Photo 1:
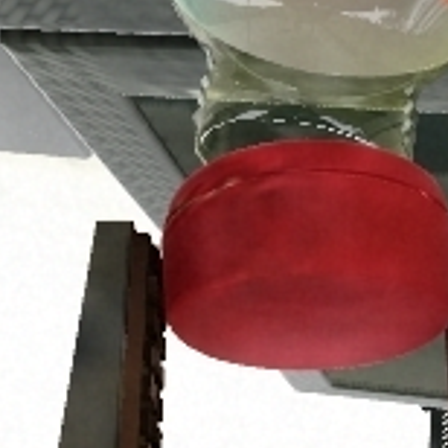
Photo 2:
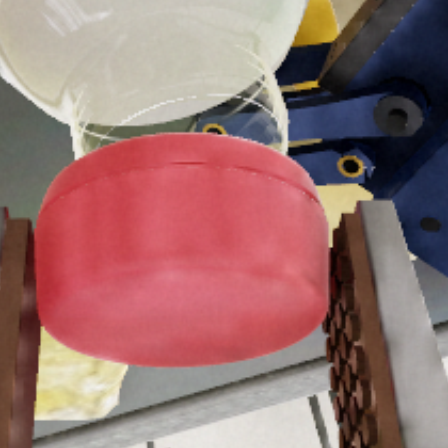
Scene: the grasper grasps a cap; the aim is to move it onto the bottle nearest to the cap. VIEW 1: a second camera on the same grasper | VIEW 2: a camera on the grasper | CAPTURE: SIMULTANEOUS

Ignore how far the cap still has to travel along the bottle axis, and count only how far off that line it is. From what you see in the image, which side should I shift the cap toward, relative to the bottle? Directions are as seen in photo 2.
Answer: The right
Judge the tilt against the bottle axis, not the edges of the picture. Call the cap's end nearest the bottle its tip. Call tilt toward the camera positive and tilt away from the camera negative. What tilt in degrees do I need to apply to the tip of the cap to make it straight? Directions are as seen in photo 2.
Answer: -6°
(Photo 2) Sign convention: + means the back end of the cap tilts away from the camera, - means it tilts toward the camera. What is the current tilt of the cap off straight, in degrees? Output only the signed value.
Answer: +6
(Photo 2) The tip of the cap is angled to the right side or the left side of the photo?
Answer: It is angled to the right side.
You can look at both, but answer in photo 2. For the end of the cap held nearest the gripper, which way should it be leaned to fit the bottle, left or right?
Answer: right
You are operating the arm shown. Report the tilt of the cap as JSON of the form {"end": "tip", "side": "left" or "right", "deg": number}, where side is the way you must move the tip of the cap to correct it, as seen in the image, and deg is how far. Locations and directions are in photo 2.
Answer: {"end": "tip", "side": "left", "deg": 10}
